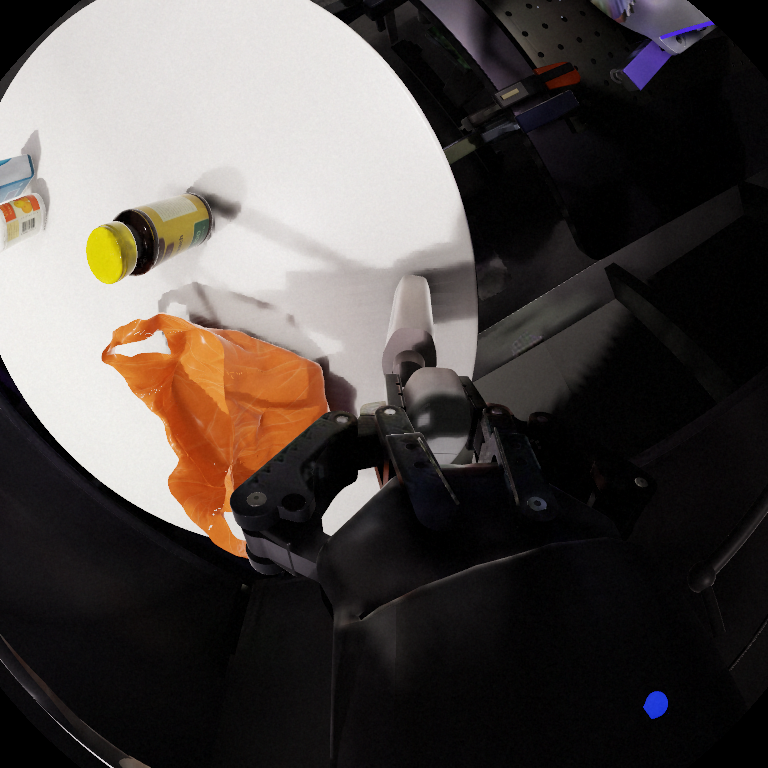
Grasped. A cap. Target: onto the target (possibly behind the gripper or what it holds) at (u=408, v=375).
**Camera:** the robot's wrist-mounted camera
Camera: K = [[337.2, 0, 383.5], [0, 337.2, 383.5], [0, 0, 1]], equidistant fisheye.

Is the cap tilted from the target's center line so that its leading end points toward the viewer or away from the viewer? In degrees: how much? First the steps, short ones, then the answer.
Leading end at (429, 407)
20 mm back along its center line: (435, 435)
If it were straight, that would be at (429, 436)
The difference has a component of 0.7 px toward the viewer
At about 1.63 px/mm, that's 0.7 / 1.63 = 0.4 mm
Its tail end leans asin(0.4 / 20) = 1° that way, so its leading end points away from the viewer
Answer: Away, 1 degree
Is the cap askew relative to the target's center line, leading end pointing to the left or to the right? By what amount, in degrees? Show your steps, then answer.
Leading end at (429, 407)
20 mm back along its center line: (435, 435)
If it were straight, that would be at (429, 436)
The difference has a component of 6.0 px to the right
At about 2.29 px/mm, that's 6.0 / 2.29 = 2.6 mm
Its tail end leans asin(2.6 / 20) = 7° that way, so its leading end points to the left
Answer: Left, 7 degrees
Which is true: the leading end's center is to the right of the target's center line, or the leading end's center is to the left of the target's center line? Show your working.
Leading end at (429, 407), target at (408, 375)
Gap along the axis ≈ 25.5 mm
Pushed straight on, it lands at (428, 377)
Its miss has a component of 20.5 px to the right
Scale that way ≈ 1.85 px/mm
Offset = 20.5 / 1.85 = 11.1 mm
Answer: Right
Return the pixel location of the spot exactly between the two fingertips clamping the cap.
(425, 392)
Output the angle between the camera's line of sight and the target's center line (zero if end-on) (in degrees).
34 degrees
